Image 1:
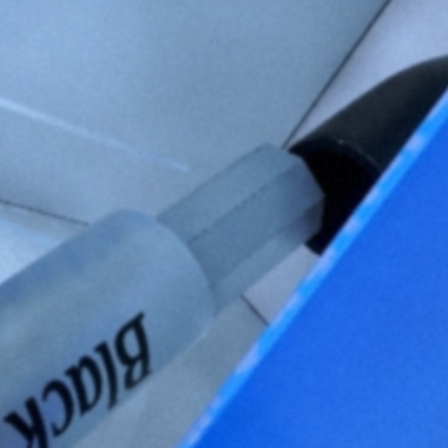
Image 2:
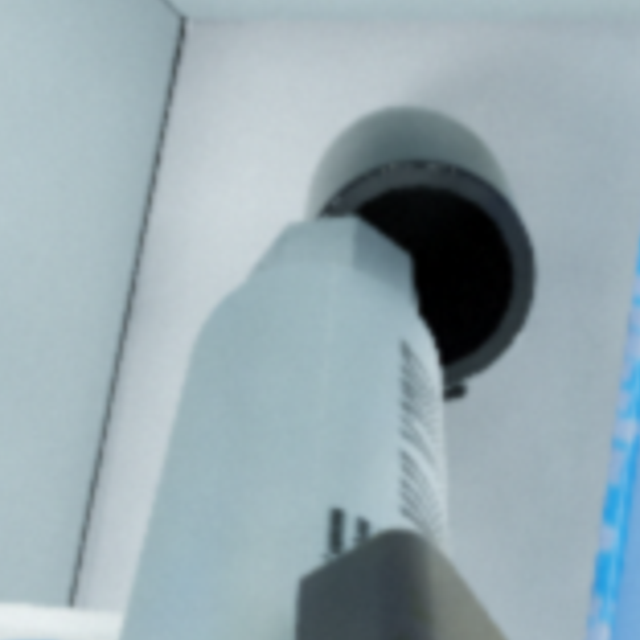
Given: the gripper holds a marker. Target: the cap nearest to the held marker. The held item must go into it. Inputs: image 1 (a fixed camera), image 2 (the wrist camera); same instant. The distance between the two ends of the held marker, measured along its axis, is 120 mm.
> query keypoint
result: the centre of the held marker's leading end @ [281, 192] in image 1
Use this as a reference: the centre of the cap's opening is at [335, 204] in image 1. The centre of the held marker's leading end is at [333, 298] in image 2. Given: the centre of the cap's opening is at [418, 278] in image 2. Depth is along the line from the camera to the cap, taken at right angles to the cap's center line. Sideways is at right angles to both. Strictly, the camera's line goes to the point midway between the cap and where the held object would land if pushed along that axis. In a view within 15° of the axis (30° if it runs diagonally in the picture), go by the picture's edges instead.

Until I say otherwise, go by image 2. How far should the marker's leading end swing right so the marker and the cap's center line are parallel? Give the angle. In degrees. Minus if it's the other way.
-2
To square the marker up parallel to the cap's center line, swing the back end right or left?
right
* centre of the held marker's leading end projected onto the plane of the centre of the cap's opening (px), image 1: [290, 185]
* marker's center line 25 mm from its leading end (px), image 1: [175, 273]
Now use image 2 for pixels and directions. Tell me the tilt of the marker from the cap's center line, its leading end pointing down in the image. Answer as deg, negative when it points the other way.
-2
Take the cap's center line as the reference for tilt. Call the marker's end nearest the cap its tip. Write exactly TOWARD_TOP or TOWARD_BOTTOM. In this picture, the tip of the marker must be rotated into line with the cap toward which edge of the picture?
TOWARD_BOTTOM
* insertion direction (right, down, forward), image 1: [0.51, -0.52, 0.69]
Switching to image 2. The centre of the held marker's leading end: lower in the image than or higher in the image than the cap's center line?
lower
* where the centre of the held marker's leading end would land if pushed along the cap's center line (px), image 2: [333, 290]
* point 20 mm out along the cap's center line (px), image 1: [262, 267]
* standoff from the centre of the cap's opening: 2.8 mm
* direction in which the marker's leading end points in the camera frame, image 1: [0.54, -0.53, 0.65]
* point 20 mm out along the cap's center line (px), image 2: [426, 335]
